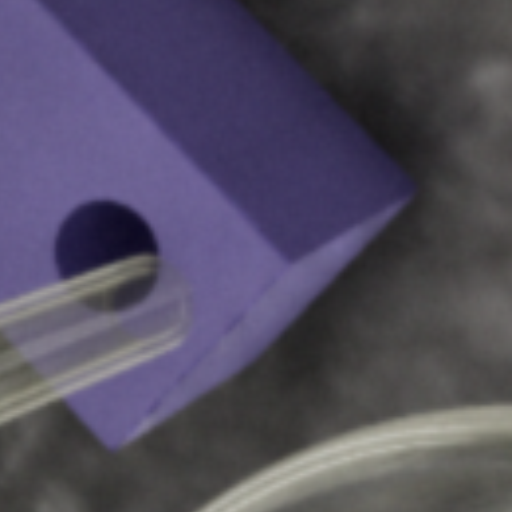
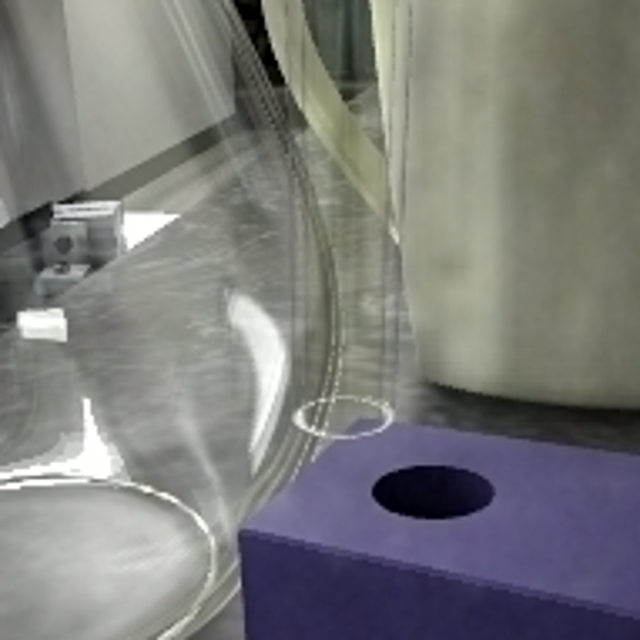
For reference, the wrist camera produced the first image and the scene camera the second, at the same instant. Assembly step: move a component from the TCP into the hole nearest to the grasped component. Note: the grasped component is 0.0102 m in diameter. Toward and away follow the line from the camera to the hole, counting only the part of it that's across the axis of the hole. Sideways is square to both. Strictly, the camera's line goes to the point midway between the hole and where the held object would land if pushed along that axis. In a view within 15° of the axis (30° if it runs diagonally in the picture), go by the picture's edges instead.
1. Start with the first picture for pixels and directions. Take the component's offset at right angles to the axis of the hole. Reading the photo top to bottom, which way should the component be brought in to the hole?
Toward the top

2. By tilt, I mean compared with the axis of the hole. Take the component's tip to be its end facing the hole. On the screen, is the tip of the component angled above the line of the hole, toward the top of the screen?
No

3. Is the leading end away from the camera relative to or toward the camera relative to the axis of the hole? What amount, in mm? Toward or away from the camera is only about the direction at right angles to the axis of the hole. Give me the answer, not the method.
toward, 6.1 mm

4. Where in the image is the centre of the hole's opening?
[106, 256]

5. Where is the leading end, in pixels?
[149, 304]

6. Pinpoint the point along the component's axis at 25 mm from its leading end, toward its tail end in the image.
[44, 345]

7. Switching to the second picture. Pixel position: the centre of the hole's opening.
[432, 491]

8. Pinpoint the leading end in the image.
[342, 416]

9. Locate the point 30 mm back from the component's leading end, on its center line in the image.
[347, 104]

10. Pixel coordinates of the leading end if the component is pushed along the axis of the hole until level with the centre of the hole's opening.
[344, 494]

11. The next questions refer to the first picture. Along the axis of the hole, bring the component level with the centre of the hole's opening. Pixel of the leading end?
[181, 286]

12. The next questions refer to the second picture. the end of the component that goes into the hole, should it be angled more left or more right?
right

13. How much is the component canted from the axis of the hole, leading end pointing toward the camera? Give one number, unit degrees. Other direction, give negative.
-3
